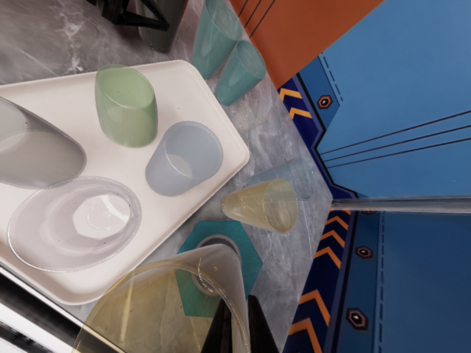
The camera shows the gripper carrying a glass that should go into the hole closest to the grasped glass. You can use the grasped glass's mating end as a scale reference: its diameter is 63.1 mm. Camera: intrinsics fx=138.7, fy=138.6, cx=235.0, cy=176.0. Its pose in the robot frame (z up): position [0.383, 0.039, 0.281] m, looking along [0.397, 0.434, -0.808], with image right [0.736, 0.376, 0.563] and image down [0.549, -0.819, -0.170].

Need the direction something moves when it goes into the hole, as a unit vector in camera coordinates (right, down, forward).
[0.11, 0.50, 0.86]
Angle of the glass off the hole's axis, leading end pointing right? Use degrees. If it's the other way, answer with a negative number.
-1
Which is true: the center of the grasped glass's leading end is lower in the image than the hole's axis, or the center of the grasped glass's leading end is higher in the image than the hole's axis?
Lower
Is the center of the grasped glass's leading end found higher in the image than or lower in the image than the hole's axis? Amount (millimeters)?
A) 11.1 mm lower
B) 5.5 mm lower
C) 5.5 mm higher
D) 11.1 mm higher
B
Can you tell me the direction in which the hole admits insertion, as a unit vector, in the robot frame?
[0.70, 0.00, -0.72]
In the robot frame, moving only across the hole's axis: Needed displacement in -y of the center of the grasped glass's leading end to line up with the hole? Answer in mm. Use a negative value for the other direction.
-2.3
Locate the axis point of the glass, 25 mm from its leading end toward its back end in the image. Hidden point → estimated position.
[214, 273]
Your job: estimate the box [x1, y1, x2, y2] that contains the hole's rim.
[193, 237, 238, 291]
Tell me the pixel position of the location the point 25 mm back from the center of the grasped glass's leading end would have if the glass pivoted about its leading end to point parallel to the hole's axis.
[214, 268]
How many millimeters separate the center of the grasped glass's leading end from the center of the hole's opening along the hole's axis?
Hard to tell when looking along the axis: about 0 to 20 mm. A side view would help.
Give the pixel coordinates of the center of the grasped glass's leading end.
[219, 267]
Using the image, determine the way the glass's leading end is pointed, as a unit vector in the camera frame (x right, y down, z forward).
[0.09, 0.30, 0.95]
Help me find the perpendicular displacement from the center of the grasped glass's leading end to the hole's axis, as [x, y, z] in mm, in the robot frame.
[-6.4, 2.3, -6.2]
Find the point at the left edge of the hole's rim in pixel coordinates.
[193, 262]
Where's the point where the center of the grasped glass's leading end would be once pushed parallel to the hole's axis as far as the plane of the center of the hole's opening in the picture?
[220, 266]
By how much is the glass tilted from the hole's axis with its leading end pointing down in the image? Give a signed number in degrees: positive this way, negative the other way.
-13
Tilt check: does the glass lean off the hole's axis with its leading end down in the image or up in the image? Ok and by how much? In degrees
Up, 13°
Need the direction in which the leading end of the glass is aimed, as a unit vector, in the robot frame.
[0.60, 0.20, -0.77]
